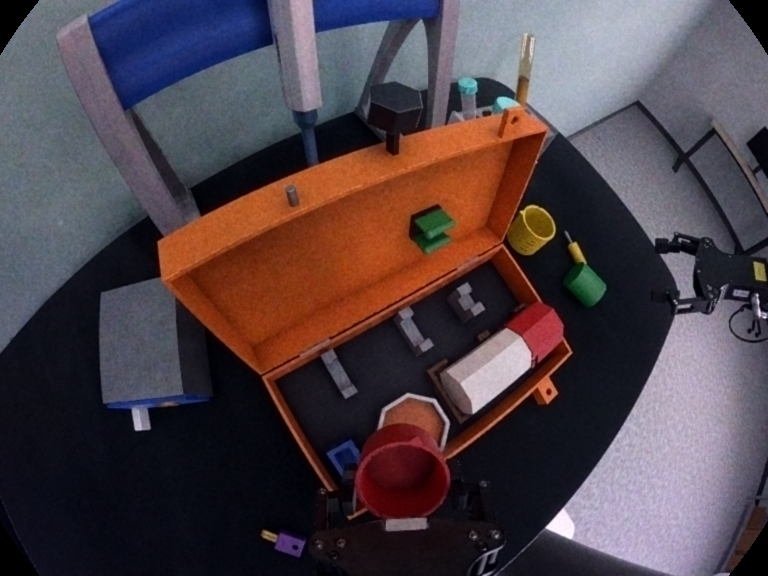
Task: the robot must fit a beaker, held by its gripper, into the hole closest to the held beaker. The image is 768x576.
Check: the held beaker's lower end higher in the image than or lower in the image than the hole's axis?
Lower

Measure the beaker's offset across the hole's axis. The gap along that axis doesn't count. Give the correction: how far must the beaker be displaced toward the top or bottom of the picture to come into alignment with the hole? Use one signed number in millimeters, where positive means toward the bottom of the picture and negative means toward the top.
-14.3 mm

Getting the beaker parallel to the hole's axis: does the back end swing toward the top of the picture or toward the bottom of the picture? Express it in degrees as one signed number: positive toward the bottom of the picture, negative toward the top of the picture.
-10

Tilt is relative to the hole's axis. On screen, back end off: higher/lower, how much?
Lower, 10°

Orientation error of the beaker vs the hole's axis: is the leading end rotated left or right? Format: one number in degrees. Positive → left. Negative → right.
-9

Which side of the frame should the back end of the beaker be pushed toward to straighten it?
Right
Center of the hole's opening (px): (413, 430)
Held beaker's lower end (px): (400, 459)
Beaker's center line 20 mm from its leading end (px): (401, 470)
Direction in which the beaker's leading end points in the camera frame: [0.02, 0.17, 0.98]
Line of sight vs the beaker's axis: 22 degrees

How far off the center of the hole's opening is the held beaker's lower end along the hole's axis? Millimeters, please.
Hard to tell when looking along the axis: roughly 56 to 87 mm. A side view would help.
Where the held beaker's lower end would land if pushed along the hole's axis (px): (387, 446)
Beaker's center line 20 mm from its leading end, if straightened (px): (406, 465)
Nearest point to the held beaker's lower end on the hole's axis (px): (433, 438)
